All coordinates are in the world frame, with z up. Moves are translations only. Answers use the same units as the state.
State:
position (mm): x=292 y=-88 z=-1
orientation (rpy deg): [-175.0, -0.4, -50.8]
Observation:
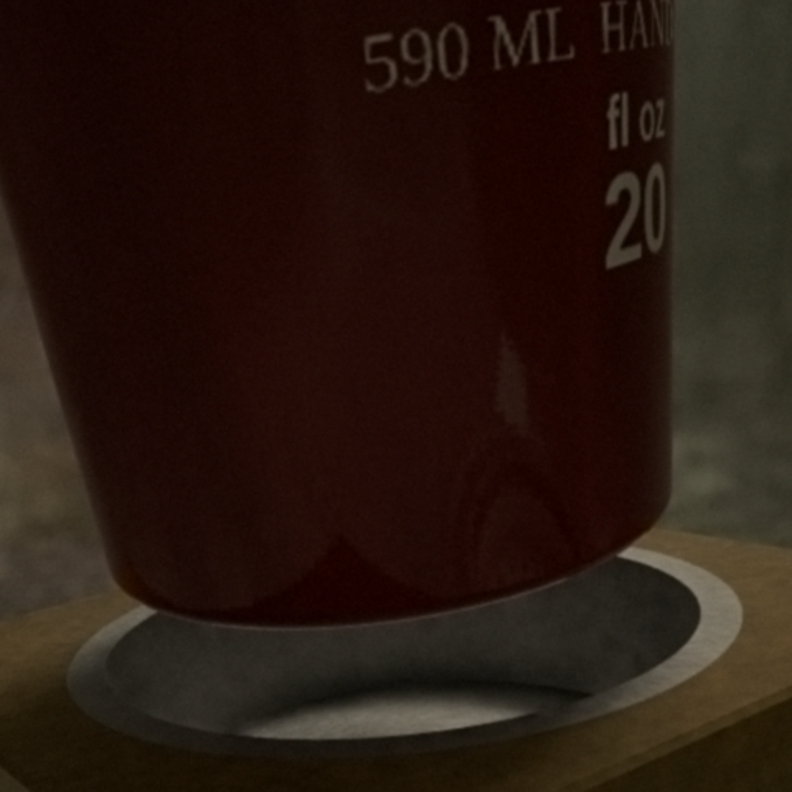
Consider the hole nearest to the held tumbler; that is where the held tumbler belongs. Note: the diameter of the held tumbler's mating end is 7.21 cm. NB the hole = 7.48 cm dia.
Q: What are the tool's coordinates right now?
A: x=292 y=-88 z=-1
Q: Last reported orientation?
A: [-175.0, -0.4, -50.8]
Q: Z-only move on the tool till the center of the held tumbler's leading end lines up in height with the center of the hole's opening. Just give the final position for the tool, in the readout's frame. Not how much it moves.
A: x=292 y=-88 z=-14
